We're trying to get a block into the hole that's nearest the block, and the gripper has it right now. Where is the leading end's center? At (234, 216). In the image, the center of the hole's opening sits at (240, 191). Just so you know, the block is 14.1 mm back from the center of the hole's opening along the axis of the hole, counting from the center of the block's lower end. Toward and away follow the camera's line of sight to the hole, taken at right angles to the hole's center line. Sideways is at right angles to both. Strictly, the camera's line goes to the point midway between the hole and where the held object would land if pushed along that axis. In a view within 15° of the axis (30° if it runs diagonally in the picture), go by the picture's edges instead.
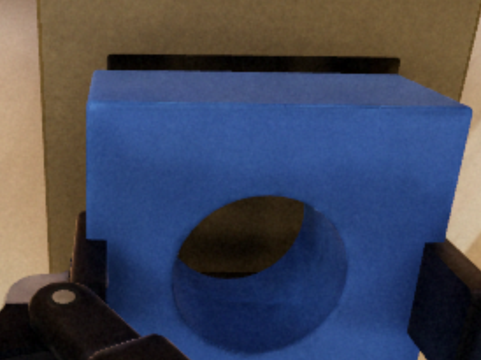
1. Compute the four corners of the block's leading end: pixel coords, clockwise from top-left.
(92, 68), (400, 73), (352, 339), (92, 337)

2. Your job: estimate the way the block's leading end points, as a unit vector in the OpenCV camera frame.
[-0.02, -0.40, 0.92]

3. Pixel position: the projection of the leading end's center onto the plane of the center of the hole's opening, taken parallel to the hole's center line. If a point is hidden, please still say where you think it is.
(227, 195)
